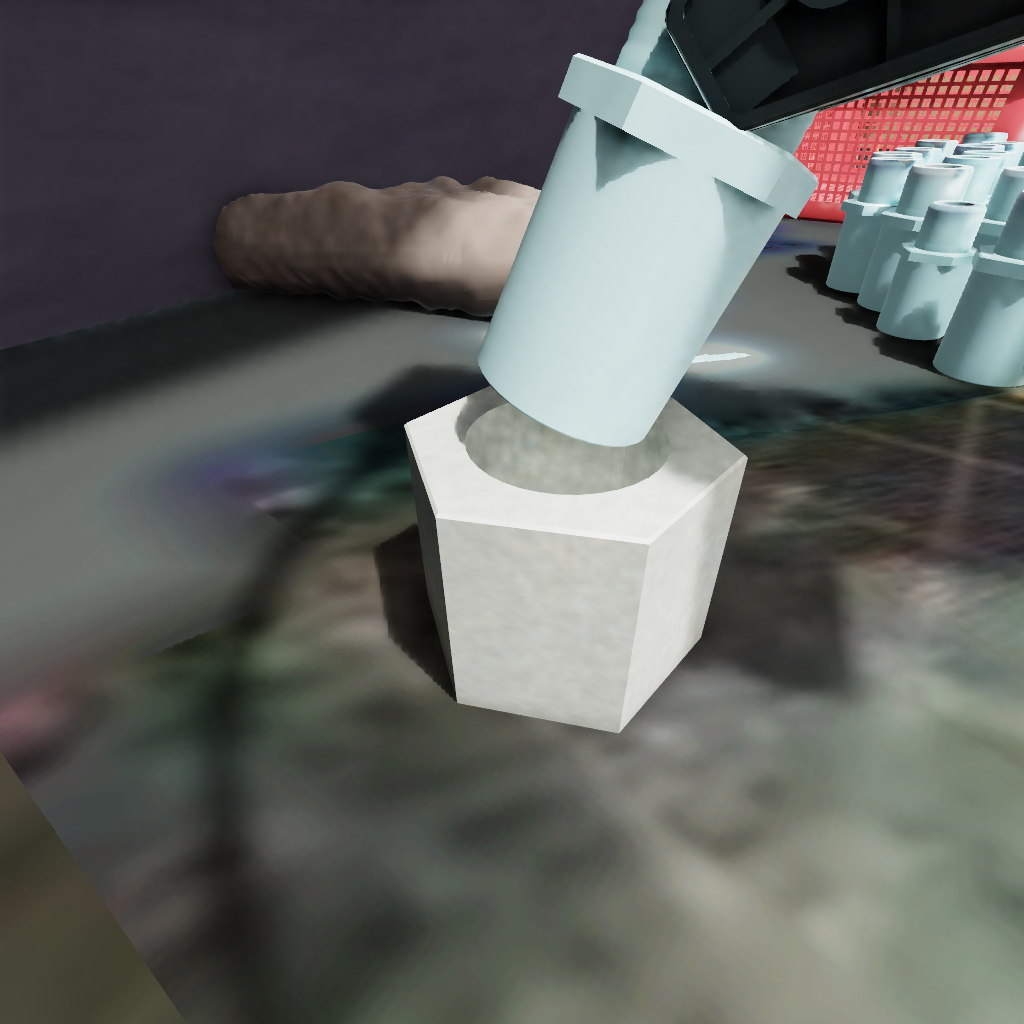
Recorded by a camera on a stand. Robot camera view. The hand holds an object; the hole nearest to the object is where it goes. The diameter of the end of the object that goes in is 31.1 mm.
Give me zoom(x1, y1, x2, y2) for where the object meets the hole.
zoom(290, 30, 850, 590)
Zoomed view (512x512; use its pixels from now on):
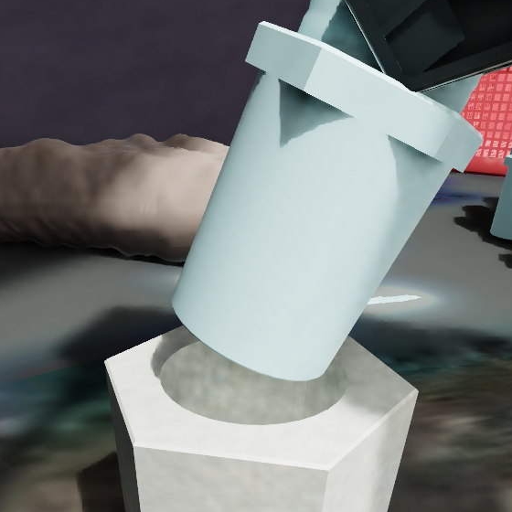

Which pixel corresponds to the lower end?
(250, 331)

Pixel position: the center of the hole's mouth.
(252, 372)

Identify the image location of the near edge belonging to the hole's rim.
(250, 425)

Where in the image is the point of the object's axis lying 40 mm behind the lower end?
(370, 90)

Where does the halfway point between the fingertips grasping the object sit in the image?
(386, 36)

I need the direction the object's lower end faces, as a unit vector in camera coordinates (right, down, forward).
[-0.38, 0.74, 0.56]

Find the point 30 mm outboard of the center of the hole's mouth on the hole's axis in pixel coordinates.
(260, 207)

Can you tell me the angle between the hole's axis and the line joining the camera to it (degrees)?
61.4°

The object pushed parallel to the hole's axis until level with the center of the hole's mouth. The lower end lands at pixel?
(248, 372)

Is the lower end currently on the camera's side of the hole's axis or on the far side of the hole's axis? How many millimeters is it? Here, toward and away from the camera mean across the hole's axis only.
0.0 mm

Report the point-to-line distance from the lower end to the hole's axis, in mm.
0.8 mm
